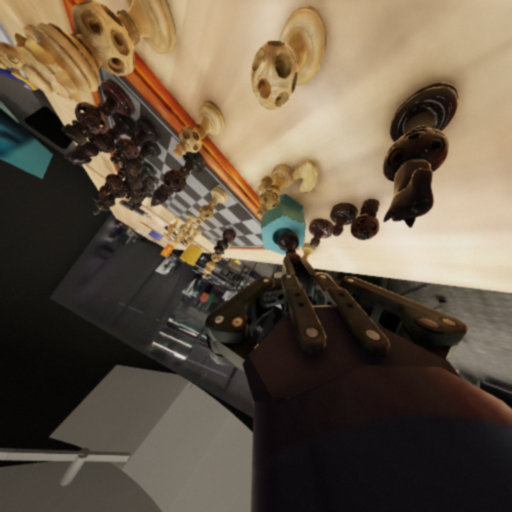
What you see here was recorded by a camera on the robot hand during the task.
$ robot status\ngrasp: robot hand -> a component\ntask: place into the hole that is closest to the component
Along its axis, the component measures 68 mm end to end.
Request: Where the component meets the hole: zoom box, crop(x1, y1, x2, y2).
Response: crop(240, 200, 340, 300)
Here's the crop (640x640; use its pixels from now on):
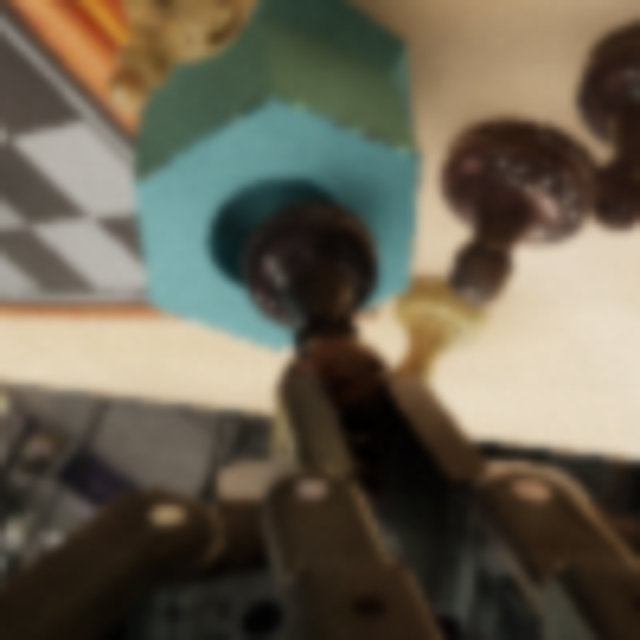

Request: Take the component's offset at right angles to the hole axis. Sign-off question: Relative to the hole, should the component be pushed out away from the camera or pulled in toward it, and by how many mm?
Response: In toward the camera, 4.3 mm

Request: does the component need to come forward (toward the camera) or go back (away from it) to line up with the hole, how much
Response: forward, 4.3 mm

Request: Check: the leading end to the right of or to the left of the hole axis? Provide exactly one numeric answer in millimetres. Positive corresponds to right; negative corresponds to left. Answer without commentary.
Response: 5.6

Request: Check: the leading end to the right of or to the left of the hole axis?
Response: right

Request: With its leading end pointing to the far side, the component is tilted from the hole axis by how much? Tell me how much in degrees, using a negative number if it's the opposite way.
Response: 1.4

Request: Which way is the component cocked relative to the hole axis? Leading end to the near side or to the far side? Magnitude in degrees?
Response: 1.4° to the far side

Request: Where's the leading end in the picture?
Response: (307, 257)

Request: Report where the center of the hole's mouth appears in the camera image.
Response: (277, 238)

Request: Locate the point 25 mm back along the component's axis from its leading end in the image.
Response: (323, 332)

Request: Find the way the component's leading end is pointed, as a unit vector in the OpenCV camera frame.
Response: [0.04, -0.65, 0.76]

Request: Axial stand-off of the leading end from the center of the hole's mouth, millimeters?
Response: 2.4 mm

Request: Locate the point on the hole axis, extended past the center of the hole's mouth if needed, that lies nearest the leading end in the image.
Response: (278, 245)

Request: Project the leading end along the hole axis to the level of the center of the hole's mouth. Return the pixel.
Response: (306, 250)
